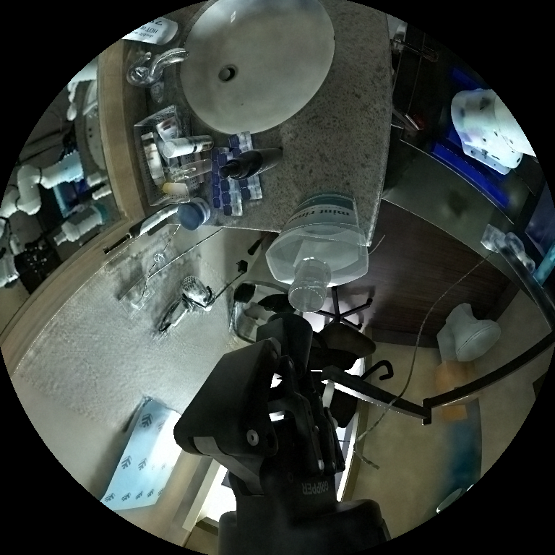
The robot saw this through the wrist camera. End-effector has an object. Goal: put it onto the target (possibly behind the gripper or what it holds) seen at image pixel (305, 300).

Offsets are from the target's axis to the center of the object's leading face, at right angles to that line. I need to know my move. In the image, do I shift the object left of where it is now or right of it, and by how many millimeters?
Right of it, 7 mm
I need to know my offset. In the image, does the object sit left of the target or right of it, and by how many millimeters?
Left of it, 7 mm
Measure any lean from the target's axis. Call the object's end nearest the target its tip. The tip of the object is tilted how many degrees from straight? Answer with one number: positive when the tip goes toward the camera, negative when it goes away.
-5°
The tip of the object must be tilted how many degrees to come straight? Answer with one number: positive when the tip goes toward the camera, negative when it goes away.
+5°
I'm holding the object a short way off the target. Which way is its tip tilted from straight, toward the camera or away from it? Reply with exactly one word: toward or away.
away
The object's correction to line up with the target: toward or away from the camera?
Toward
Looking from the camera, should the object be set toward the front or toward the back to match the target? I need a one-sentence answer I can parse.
It should be set toward the front.
